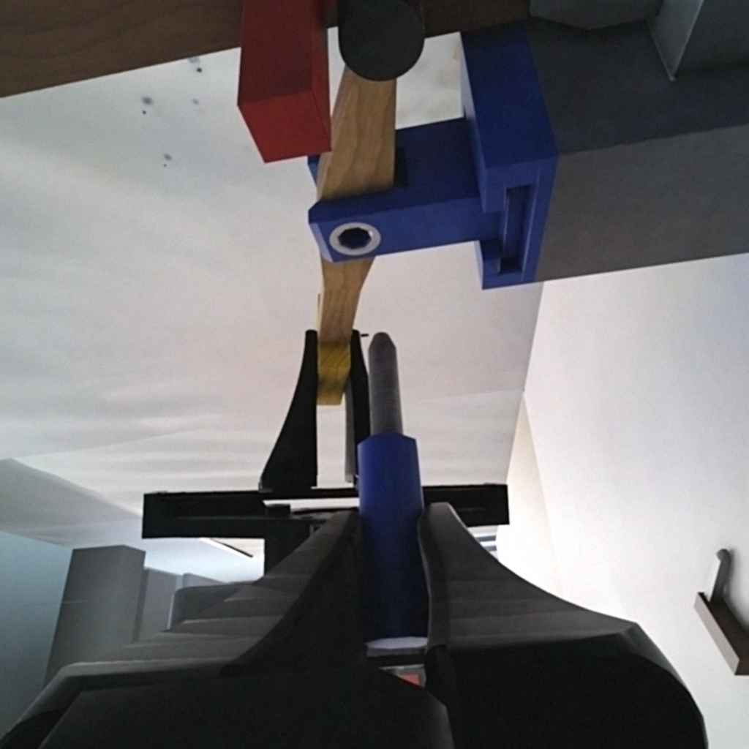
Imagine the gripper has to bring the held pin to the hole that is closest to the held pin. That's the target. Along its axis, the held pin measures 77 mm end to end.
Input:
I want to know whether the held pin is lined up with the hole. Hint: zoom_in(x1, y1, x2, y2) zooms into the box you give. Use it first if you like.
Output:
zoom_in(250, 140, 550, 440)
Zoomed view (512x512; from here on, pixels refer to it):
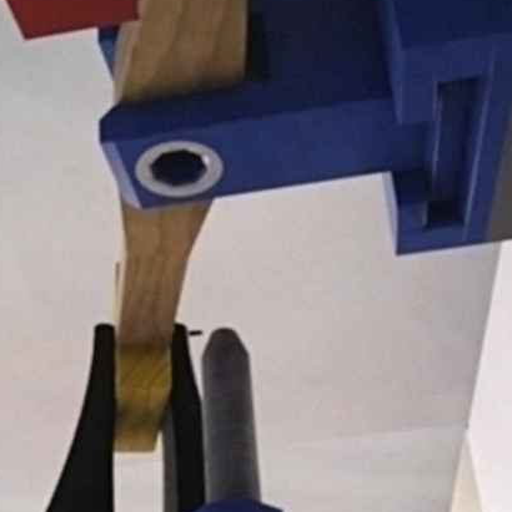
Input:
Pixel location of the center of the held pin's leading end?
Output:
(223, 334)
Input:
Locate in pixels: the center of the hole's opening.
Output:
(178, 169)
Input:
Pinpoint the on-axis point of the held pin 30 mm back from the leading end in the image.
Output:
(233, 496)
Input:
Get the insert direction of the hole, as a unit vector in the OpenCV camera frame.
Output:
[-0.07, -0.92, 0.40]
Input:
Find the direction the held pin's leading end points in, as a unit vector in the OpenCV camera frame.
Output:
[-0.04, -0.82, 0.57]
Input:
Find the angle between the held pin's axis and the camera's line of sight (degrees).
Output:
51°
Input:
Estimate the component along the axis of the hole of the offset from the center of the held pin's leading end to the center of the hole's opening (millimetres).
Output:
30.9 mm
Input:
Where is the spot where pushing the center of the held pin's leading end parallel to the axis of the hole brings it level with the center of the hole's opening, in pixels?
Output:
(210, 180)
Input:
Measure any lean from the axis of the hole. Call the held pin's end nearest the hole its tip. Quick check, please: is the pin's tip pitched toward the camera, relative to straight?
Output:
No
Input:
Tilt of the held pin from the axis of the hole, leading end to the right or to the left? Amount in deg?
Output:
Right, 1°
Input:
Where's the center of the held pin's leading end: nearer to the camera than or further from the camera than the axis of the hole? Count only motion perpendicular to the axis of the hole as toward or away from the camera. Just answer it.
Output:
Further
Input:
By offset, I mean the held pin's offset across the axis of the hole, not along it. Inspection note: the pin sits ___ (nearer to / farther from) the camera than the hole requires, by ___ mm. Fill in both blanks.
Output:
Farther from, 3.7 mm
